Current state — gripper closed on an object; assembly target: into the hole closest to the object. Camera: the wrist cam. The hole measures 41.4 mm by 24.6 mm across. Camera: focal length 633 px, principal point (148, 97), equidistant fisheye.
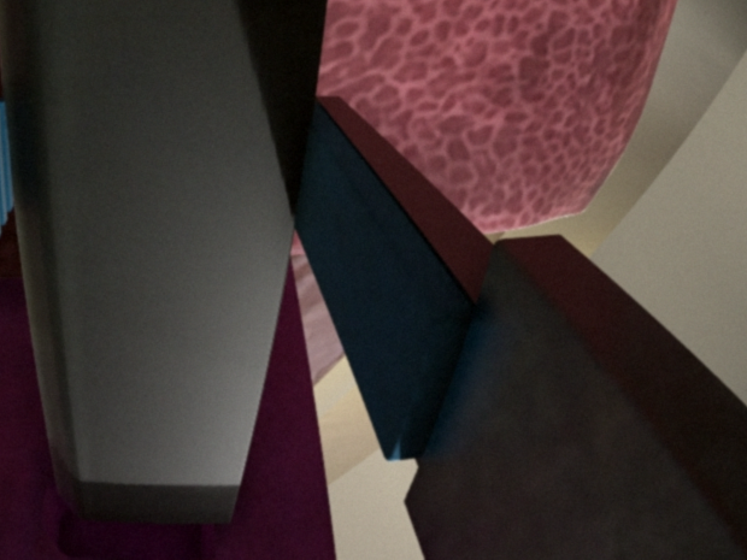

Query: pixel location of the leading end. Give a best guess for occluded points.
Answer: (143, 482)

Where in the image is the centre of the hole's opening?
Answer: (128, 512)

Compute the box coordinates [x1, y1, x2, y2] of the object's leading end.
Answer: [58, 442, 230, 524]

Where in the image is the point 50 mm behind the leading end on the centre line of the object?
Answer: (146, 348)

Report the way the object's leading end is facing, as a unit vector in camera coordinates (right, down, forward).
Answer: [-0.02, 0.90, 0.43]

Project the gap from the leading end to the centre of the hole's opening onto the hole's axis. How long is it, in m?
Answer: Can't tell exactly when looking along the axis: roughly 0.0000 to 0.0160 m. A side view would help.

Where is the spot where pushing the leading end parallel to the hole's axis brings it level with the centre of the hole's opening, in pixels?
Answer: (143, 491)

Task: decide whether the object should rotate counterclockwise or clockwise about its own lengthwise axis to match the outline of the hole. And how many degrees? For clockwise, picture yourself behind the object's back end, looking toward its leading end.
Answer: Counterclockwise, 1°

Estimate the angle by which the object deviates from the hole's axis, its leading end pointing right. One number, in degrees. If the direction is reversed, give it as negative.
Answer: 0

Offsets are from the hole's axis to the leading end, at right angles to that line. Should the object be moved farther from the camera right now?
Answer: No

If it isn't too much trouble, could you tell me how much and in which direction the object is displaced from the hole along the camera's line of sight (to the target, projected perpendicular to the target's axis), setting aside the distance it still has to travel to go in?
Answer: 5.8 mm away from the camera

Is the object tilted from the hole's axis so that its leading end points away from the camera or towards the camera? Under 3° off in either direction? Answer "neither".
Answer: Towards

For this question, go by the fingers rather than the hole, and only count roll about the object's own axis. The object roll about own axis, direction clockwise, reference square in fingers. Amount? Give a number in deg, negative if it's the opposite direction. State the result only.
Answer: 0
